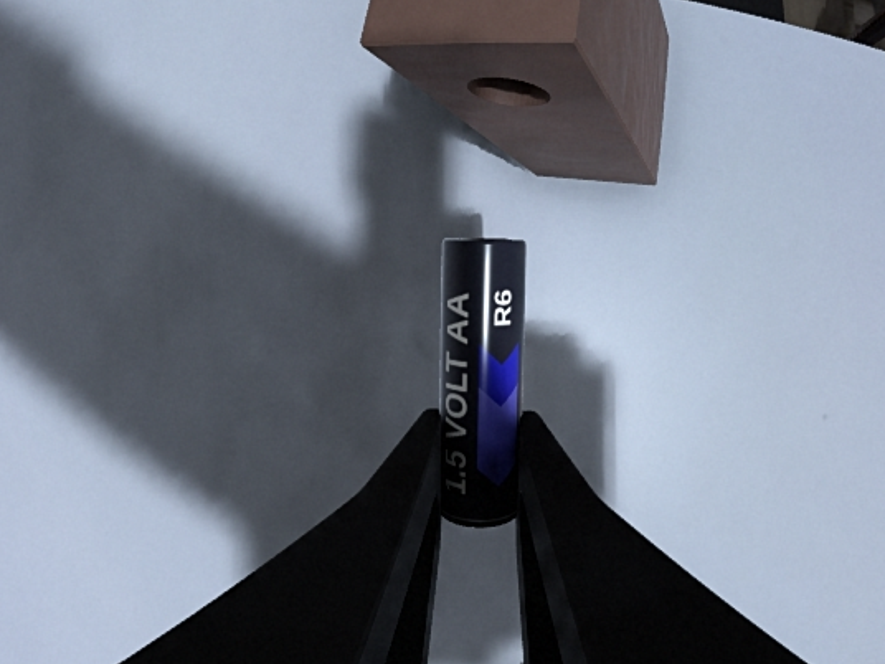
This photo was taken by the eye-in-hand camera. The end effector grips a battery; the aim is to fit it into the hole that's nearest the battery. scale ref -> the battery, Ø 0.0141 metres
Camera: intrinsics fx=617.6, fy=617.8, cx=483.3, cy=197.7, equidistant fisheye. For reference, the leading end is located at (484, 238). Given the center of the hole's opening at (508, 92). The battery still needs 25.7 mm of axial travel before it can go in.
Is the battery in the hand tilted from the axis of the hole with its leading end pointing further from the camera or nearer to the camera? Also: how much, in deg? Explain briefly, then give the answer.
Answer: If it were straight, the battery would be seen about 85° from end-on
It's seen about 90° from end-on
Its rear end leans 90 - 85 = 5° further from the camera, so its leading end points nearer to the camera
So: 5 degrees nearer
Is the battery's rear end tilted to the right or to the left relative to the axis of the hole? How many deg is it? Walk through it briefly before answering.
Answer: Leading end at (484, 238)
50 mm back along its center line: (478, 516)
If it were straight, that would be at (438, 521)
The difference has a component of 39.3 px to the right
At about 5.72 px/mm, that's 39.3 / 5.72 = 6.9 mm
Its rear end leans asin(6.9 / 50) = 8° that way, so its leading end points to the left
So: 8 degrees right
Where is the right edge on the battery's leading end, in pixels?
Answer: (526, 238)
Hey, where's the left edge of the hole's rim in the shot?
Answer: (466, 86)
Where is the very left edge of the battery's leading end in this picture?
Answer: (442, 237)
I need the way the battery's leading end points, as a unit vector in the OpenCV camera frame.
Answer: [0.02, -1.00, 0.06]
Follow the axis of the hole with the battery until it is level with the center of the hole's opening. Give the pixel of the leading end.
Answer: (507, 92)
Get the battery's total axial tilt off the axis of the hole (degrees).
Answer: 9
